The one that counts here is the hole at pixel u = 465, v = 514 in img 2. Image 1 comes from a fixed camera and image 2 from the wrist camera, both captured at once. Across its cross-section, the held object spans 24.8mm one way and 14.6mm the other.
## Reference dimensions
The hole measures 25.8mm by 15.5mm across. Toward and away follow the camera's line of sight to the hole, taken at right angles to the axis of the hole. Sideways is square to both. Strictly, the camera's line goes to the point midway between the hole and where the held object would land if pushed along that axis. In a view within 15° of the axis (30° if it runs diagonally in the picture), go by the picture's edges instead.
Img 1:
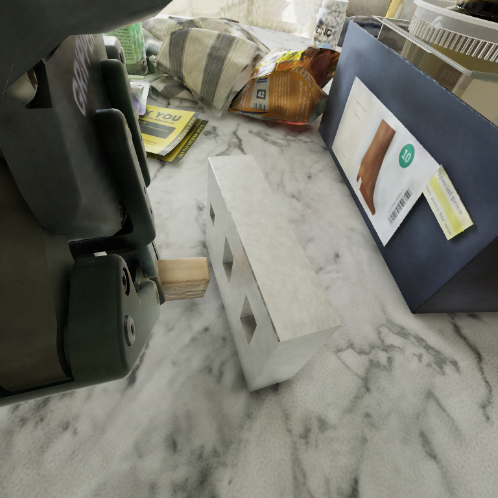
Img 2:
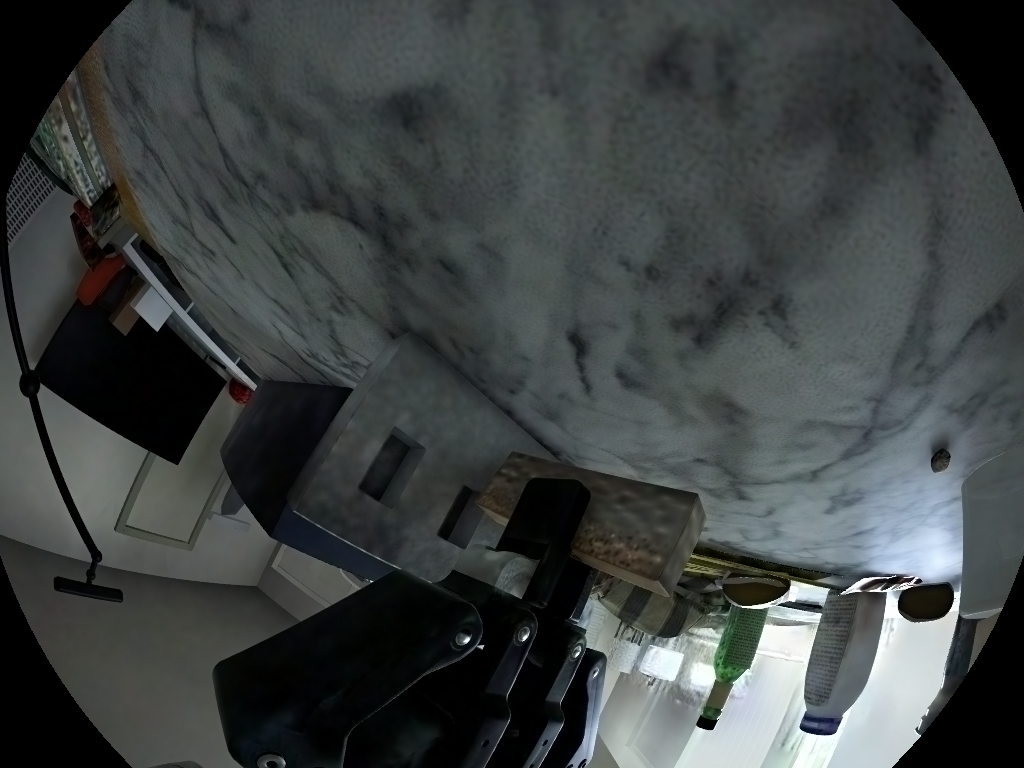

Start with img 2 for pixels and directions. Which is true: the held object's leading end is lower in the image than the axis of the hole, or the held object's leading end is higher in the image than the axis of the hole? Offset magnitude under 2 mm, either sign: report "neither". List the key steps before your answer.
Leading end at (503, 486), hole at (465, 514)
Gap along the axis ≈ 11.6 mm
Pushed straight in, it lands at (485, 482)
Its miss has a component of 35.8 px up in the image
Scale that way ≈ 2.46 px/mm
Offset = 35.8 / 2.46 = 14.6 mm
=> Higher

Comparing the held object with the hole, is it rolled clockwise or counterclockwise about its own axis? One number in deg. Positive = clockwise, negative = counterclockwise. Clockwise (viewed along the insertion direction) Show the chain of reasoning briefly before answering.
Across its leading end, its midline runs from (484, 511) to (521, 461)
Matched to the hole, that would run from (487, 513) to (519, 458)
So it's rolled about 8° clockwise
=> 8

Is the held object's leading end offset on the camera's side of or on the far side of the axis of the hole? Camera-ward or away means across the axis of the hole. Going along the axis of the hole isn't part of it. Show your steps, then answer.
Img 2: leading end at (503, 486), hole at (465, 514)
Img 1: leading end at (205, 277), hole at (227, 260)
Let g be the gap along the axis, d the offset away from img 2's camera, and s the offset downward in img 2
s ≈ -14.5 mm
In img 2 it looks 10.2 mm out along the axis: 0.57 g + 0.82 d + 0.07 s = 10.2
In img 1 it looks 14.3 mm out along the axis: 0.98 g + 0.16 d - 0.14 s = 14.3
Solving: g = 11.6 mm, d = 5.6 mm
=> Far side

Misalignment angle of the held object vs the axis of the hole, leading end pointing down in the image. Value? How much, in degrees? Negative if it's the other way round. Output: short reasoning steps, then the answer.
Leading end at (503, 486)
50 mm back along its center line: (609, 523)
If it were straight, that would be at (612, 502)
The difference has a component of 21.6 px down in the image
At about 3.43 px/mm, that's 21.6 / 3.43 = 6.3 mm
Its tail end leans asin(6.3 / 50) = 7° that way, so its leading end points up in the image
=> -7
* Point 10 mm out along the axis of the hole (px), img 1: (209, 264)
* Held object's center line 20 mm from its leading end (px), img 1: (169, 280)
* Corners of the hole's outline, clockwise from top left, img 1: (225, 234), (233, 258), (229, 285), (222, 263)
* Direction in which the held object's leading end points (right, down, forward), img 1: [0.94, -0.04, 0.35]
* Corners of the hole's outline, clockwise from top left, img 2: (466, 477), (493, 495), (465, 550), (436, 535)
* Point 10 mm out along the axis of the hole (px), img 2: (480, 519)
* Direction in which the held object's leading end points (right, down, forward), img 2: [-0.62, -0.03, 0.78]
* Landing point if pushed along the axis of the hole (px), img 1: (224, 274)

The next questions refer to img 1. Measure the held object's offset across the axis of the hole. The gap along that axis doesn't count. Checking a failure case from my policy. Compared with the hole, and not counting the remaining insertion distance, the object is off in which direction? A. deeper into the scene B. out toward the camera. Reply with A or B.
A

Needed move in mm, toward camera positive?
13.9 mm
